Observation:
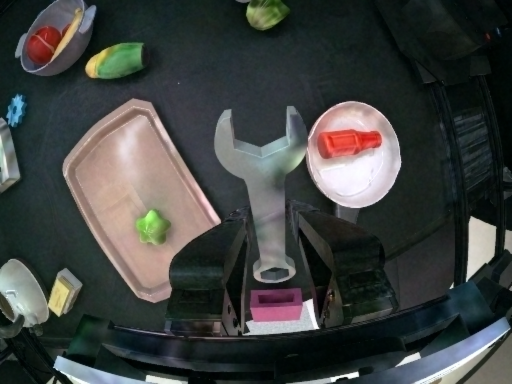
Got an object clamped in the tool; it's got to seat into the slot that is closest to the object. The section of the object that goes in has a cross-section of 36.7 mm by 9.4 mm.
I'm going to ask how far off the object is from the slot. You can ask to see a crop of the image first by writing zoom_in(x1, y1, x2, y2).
zoom_in(170, 140, 350, 320)
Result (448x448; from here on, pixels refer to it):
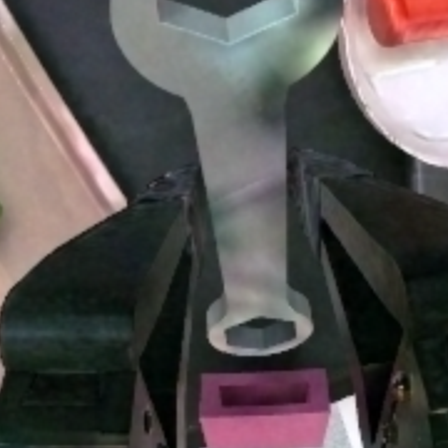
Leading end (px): (261, 344)
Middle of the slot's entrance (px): (264, 394)
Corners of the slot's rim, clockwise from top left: (219, 385), (309, 381), (311, 403), (218, 407)
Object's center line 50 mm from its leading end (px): (256, 277)
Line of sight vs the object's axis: 24°
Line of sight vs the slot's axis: 25°
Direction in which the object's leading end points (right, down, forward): [0.10, 0.72, 0.69]
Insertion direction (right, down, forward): [0.07, 0.79, 0.61]
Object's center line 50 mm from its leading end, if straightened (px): (259, 264)
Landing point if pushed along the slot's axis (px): (262, 376)

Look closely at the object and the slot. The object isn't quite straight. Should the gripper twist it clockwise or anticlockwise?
clockwise

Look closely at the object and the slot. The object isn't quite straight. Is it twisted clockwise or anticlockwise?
anticlockwise

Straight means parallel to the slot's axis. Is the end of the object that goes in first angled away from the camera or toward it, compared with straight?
away

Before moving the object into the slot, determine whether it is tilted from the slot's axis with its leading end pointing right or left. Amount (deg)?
Right, 1°

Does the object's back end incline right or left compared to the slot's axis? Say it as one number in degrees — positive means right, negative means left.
-1

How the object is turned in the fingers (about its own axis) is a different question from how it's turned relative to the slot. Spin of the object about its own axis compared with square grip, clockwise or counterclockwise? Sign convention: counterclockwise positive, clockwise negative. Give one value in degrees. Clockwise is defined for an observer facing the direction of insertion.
1

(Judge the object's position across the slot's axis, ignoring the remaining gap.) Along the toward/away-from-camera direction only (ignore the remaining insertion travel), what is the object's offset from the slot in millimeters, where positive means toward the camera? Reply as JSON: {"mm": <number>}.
{"mm": -8.6}
